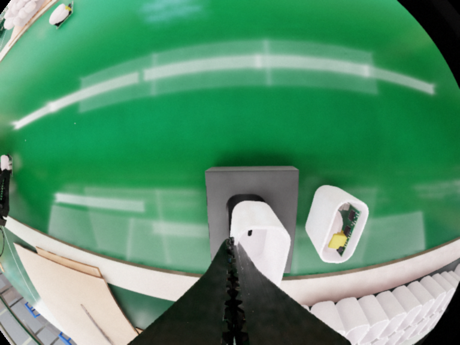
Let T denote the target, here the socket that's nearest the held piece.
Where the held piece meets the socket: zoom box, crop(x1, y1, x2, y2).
crop(170, 160, 310, 300)
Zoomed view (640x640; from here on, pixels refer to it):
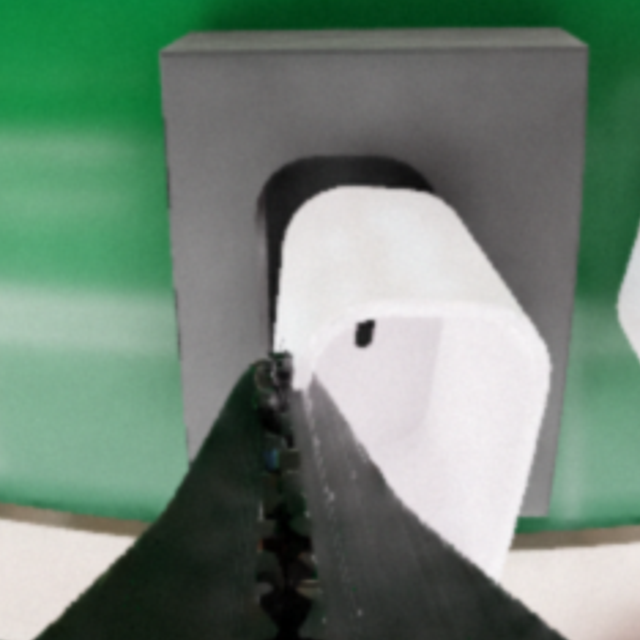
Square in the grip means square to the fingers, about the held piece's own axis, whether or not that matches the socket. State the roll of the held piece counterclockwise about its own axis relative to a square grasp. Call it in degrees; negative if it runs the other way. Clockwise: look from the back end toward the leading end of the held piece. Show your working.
Across its leading end, its midline runs from (275, 321) to (451, 330)
Square in the fingers, that would run from (275, 331) to (452, 321)
So it's rolled about 7° clockwise
Answer: -7
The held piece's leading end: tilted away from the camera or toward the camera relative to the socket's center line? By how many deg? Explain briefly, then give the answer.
If it were straight, the held piece would be seen about 27° from end-on
It's seen about 26° from end-on
Its back end leans 27 - 26 = 1° toward the camera, so its leading end points away from the camera
Answer: 1° away
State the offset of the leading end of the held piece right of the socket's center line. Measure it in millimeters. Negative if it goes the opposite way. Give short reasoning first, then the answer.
Leading end at (364, 327), socket at (347, 298)
Gap along the axis ≈ 3.6 mm
Pushed straight in, it lands at (365, 316)
Its miss has a component of 19.1 px right
Scale that way ≈ 6.54 px/mm
Offset = 19.1 / 6.54 = 2.9 mm
Answer: 2.9
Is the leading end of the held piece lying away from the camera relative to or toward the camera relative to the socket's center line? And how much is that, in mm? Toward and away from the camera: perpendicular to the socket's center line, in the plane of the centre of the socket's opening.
3.0 mm away
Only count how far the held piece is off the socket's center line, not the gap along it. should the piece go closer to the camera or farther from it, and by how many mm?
closer to the camera, 3.0 mm
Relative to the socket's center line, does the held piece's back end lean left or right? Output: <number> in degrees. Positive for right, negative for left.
8
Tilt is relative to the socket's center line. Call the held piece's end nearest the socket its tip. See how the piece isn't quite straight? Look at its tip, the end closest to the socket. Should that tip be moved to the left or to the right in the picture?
Right
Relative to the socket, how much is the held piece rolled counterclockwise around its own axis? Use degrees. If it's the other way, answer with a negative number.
-7
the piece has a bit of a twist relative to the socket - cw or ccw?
cw
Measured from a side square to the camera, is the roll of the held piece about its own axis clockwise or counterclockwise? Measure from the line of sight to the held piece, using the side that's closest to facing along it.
clockwise
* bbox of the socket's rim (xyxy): [255, 155, 439, 422]
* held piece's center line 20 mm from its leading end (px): (381, 391)
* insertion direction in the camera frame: [0.12, -0.16, 0.98]
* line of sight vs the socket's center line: 25°
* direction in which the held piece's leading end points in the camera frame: [-0.01, -0.13, 0.99]
